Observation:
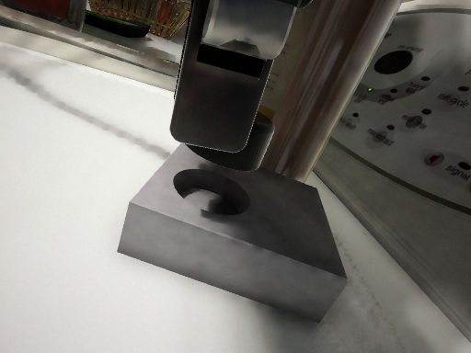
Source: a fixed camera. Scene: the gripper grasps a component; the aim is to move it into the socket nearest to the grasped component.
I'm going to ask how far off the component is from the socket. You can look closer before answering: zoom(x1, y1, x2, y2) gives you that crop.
zoom(110, 90, 280, 260)
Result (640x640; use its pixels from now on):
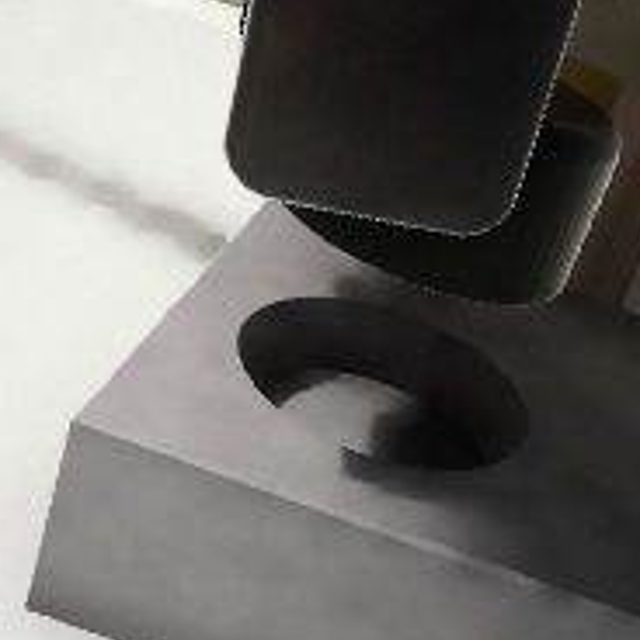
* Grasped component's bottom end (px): [419, 223]
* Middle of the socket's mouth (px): [387, 375]
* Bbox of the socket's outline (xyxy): [237, 296, 528, 469]
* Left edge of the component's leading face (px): [272, 163]
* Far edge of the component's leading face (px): [437, 180]
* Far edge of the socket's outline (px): [409, 314]
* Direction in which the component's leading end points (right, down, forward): [-0.38, 0.84, 0.40]
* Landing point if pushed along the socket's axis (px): [366, 368]
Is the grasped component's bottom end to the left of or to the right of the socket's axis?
Left
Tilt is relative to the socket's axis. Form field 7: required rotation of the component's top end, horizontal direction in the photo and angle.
Left, 2°
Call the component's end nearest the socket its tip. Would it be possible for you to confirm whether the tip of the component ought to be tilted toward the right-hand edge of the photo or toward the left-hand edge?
It ought to be tilted toward the right-hand edge.
